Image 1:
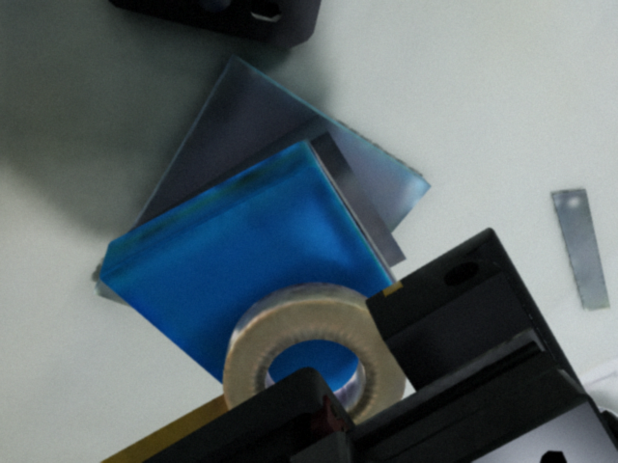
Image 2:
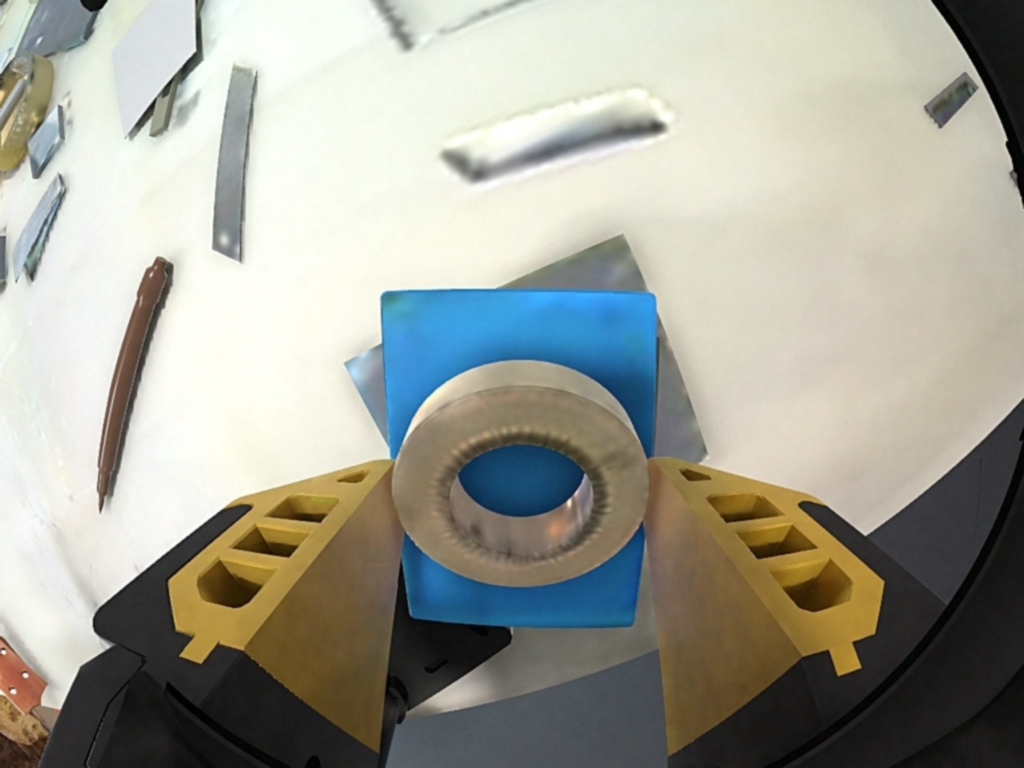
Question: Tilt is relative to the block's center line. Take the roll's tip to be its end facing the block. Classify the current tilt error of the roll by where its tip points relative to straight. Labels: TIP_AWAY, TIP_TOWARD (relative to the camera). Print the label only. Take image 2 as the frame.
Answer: TIP_TOWARD
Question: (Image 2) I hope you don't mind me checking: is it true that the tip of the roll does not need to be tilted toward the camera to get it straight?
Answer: Yes
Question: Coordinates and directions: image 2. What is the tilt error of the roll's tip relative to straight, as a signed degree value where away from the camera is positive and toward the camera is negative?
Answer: -14°
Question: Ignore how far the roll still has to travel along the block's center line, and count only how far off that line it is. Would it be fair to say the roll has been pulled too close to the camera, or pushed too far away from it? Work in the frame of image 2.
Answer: pulled
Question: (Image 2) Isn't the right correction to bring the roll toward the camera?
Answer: No
